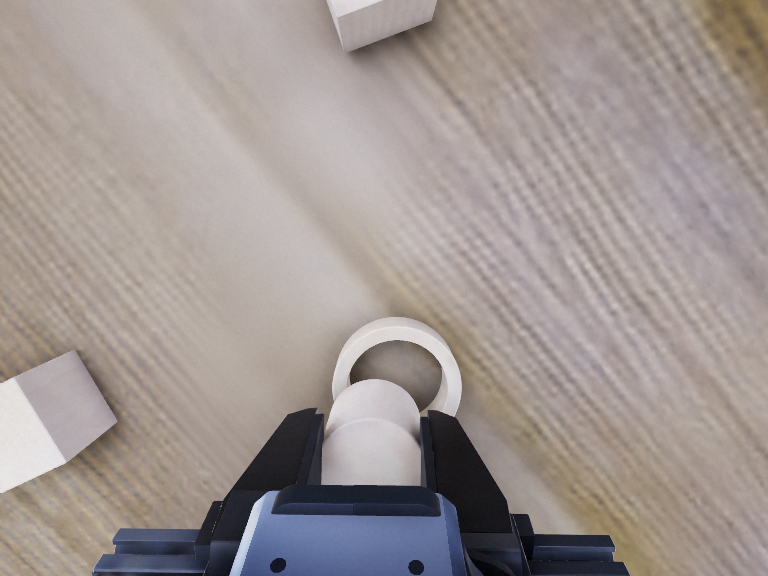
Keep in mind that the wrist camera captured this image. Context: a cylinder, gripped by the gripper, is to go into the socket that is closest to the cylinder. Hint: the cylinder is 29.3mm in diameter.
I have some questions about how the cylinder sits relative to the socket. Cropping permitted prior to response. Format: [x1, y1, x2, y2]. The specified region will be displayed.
[250, 280, 500, 530]
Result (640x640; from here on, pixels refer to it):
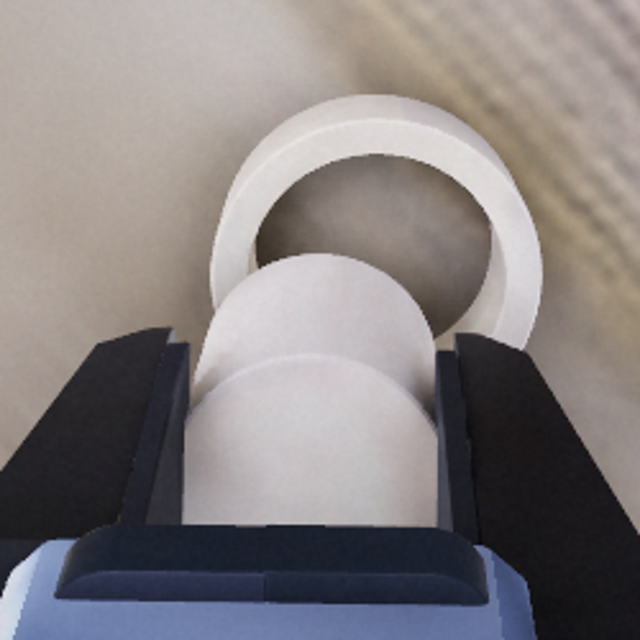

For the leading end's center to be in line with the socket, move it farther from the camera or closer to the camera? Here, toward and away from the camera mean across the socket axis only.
closer

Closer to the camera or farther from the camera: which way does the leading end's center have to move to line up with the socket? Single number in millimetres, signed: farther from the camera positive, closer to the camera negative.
-10.3

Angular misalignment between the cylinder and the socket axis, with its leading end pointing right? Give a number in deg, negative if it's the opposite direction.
1.3

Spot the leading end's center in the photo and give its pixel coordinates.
(319, 364)

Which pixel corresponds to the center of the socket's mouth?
(376, 281)

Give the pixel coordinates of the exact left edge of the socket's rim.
(245, 285)

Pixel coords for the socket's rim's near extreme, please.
(373, 154)

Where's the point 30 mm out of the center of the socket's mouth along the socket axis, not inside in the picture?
(386, 386)

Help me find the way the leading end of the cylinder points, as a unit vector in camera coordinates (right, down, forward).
[0.02, -0.15, 0.99]

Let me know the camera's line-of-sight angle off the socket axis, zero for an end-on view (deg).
20.5

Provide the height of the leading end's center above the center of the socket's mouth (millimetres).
1.3

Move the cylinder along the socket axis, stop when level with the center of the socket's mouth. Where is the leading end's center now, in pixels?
(319, 360)

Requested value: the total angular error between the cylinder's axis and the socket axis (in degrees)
1.3

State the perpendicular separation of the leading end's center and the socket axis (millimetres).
12.7
